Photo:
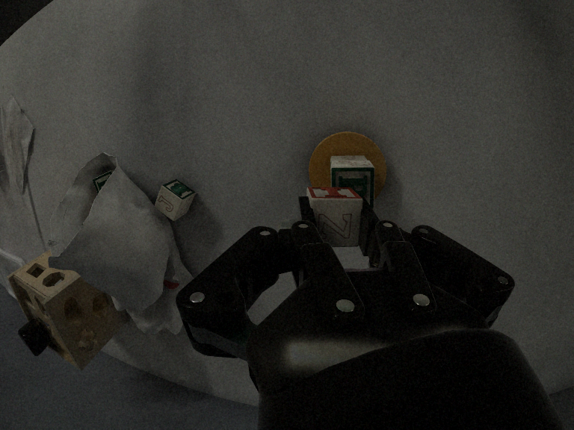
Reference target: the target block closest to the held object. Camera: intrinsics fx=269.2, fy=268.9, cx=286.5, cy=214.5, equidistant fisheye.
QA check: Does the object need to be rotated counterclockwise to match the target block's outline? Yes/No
Yes
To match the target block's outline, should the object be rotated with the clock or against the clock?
against
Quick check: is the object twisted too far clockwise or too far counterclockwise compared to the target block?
clockwise
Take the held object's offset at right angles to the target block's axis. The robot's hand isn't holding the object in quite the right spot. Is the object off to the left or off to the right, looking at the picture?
It's off to the left.
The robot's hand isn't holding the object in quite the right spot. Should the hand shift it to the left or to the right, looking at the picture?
It should shift it to the right.
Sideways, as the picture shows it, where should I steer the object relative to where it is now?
Further right
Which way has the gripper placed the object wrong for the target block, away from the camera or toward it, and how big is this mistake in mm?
Away from the camera, 12 mm.
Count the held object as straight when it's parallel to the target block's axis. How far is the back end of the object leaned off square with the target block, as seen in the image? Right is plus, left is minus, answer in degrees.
11°
